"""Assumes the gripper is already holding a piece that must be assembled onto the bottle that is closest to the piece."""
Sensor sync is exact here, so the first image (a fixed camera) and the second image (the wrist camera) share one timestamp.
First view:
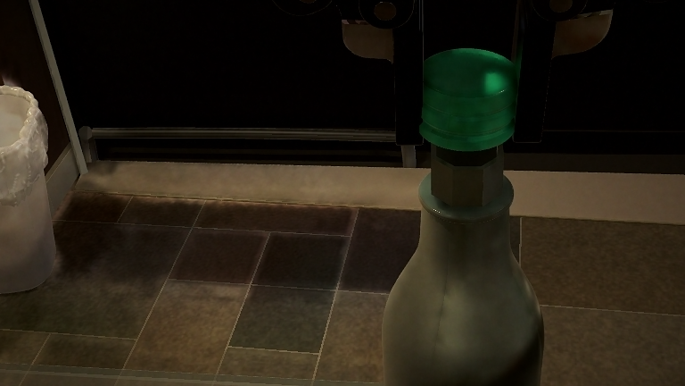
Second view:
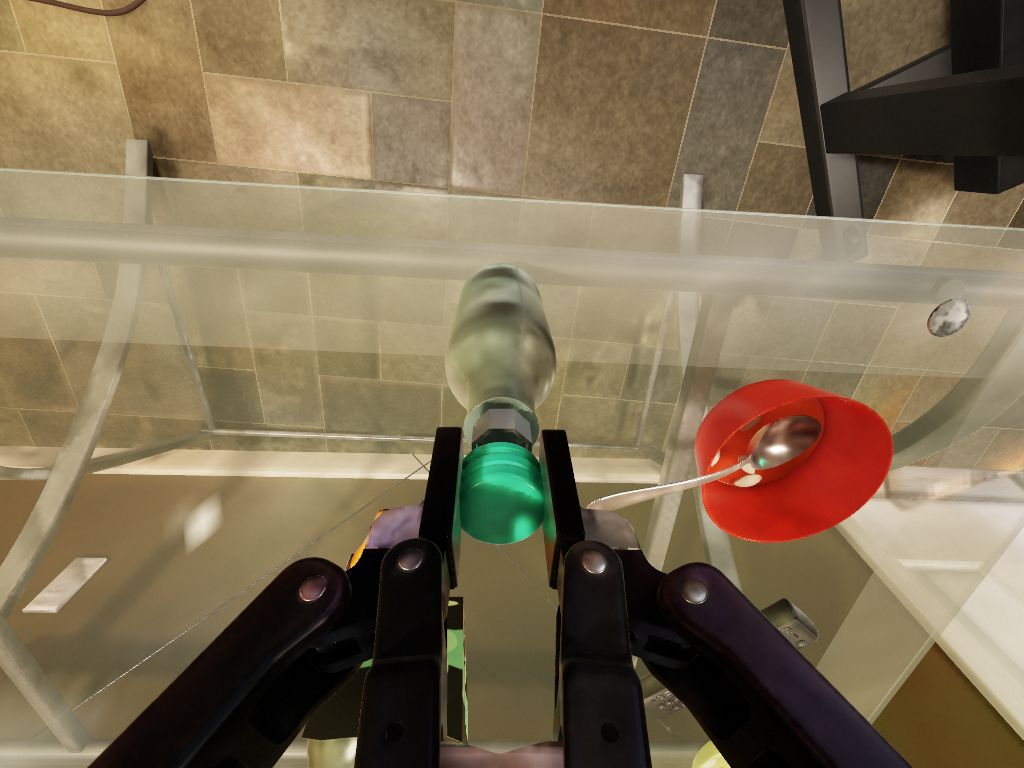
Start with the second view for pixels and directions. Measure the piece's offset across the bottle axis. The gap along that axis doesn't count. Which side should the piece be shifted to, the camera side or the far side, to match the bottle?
The camera side, 1.7 mm.

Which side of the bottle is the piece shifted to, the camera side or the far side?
The far side, 1.7 mm.

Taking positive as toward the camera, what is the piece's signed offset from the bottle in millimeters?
-1.7 mm

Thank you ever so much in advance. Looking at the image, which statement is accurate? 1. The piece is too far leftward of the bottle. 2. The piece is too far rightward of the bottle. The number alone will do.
1

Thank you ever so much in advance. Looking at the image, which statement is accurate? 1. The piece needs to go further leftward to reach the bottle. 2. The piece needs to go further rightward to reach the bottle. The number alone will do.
2
